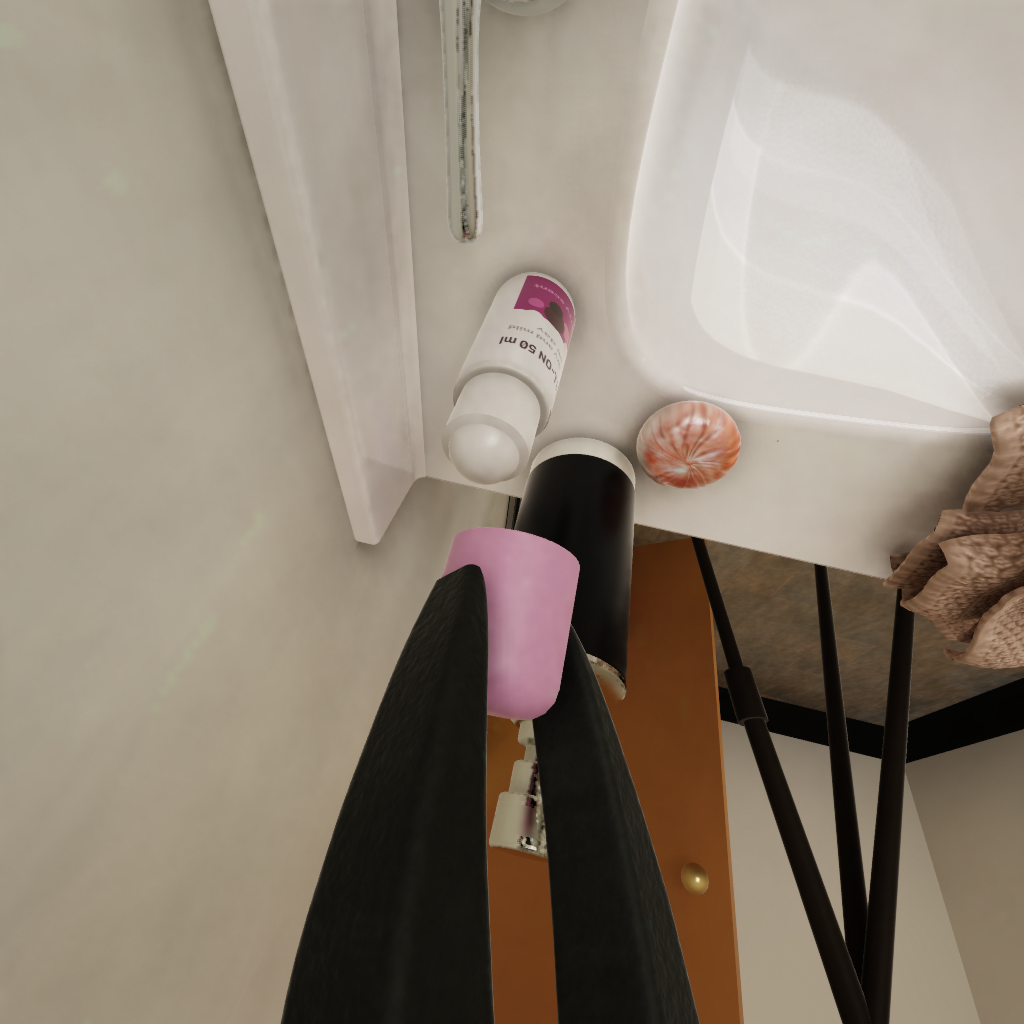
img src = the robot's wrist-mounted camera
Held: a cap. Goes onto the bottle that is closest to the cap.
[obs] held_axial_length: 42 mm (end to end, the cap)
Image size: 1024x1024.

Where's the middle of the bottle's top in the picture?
(476, 473)
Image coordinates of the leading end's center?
(515, 556)
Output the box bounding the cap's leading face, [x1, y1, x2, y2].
[452, 526, 580, 580]
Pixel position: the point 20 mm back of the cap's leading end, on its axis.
(499, 625)
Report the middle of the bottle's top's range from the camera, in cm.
15.3 cm
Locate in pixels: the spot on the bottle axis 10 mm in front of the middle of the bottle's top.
(468, 495)
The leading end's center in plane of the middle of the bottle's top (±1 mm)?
no
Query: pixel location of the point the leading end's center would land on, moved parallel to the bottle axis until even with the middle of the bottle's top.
(532, 486)
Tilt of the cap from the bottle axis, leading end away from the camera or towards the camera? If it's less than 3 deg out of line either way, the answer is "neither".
towards
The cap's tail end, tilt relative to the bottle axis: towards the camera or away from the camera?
away
